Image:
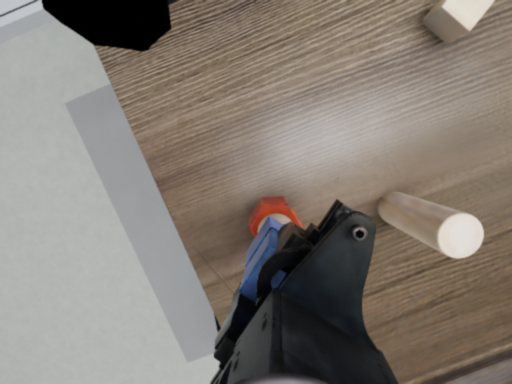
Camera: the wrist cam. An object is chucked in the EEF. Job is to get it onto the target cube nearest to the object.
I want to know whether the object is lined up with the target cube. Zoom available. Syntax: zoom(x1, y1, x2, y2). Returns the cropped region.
zoom(230, 200, 350, 320)
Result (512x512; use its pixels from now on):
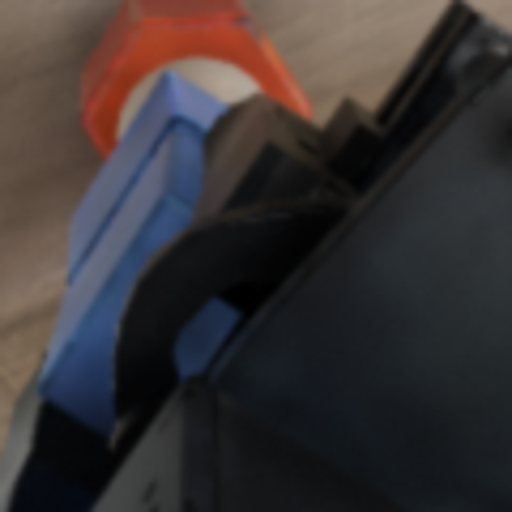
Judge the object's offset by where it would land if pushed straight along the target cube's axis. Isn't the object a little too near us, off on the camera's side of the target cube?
No
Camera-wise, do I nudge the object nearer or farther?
nearer
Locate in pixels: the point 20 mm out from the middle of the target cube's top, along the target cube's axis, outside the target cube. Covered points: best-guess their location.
[218, 307]
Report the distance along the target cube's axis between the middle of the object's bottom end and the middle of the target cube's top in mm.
3.1 mm
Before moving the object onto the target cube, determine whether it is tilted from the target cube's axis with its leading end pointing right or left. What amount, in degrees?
right, 4°
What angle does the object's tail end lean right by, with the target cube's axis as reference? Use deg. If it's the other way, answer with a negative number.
-4
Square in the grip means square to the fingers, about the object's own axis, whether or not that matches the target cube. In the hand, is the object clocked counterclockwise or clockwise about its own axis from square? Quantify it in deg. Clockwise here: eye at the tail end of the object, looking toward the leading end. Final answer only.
counterclockwise, 1°
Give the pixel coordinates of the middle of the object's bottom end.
[205, 270]
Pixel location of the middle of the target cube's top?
[205, 251]
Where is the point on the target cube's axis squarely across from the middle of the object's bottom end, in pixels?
[206, 258]
